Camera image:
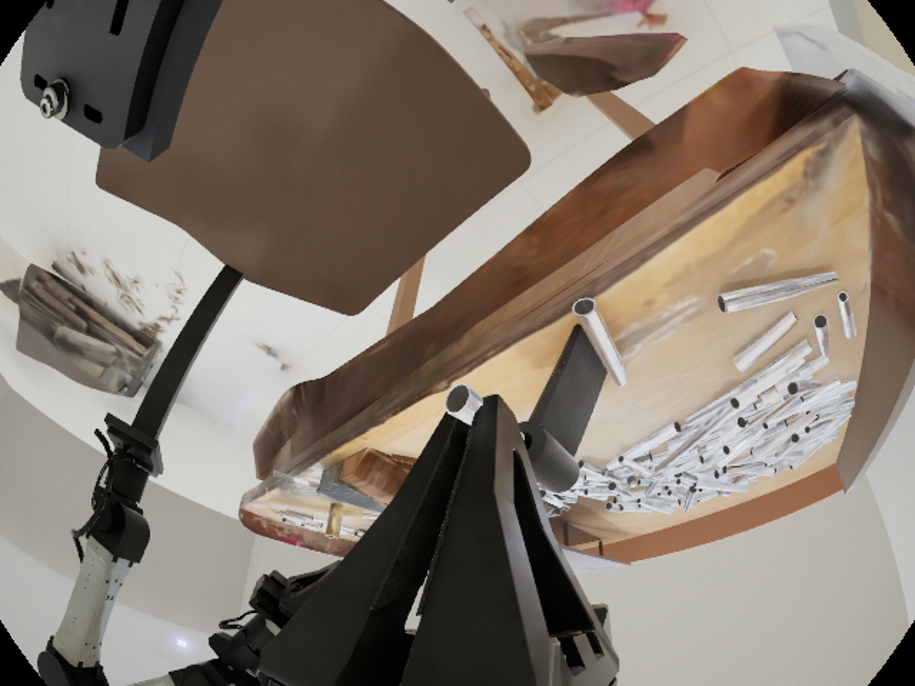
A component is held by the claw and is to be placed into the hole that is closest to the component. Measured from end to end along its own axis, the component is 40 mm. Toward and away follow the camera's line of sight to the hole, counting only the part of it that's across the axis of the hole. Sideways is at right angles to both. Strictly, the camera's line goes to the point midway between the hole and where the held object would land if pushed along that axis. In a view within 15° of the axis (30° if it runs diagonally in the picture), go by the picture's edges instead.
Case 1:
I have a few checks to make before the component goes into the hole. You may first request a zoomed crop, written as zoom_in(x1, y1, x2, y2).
zoom_in(460, 370, 610, 520)
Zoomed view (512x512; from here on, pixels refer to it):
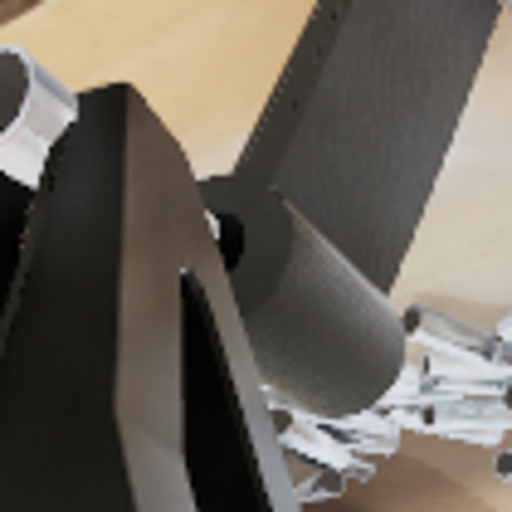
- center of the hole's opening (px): (213, 248)
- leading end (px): (193, 239)
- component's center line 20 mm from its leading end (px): (106, 179)
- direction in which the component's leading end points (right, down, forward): [0.49, 0.47, 0.73]
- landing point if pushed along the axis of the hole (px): (239, 276)

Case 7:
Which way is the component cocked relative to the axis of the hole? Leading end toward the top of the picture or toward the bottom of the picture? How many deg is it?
2.0° up

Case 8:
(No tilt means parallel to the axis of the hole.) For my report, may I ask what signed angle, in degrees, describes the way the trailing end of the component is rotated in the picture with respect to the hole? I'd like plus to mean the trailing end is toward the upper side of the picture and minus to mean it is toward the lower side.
-2.0°

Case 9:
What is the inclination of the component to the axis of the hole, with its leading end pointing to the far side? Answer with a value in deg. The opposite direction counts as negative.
9.7

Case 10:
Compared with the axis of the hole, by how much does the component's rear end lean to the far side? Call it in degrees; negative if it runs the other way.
-9.7

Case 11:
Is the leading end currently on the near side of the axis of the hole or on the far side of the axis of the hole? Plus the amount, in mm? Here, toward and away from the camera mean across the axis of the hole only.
4.8 mm to the near side

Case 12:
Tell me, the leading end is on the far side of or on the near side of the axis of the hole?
near side
